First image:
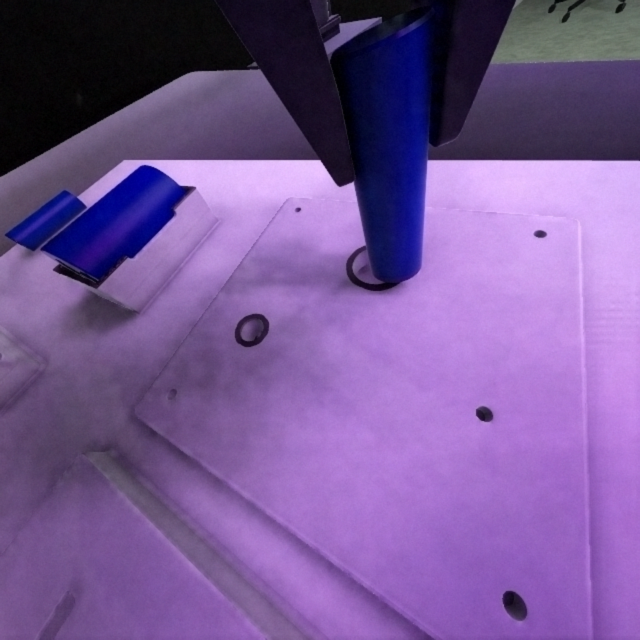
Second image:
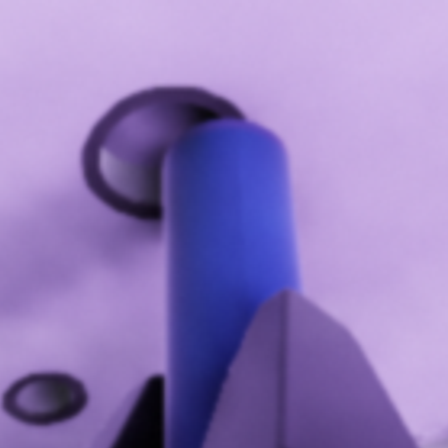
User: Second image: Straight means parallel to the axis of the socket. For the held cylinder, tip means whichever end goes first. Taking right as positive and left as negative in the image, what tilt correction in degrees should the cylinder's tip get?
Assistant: -7.5°

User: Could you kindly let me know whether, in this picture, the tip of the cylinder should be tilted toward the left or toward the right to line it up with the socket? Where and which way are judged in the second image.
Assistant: The tip should be tilted toward the left.

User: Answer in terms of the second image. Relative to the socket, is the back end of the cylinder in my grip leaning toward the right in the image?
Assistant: No

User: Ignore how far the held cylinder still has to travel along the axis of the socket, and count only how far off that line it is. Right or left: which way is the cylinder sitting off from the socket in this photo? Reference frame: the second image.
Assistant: right

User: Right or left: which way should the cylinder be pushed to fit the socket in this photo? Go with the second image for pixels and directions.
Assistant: It should be pushed to the left.
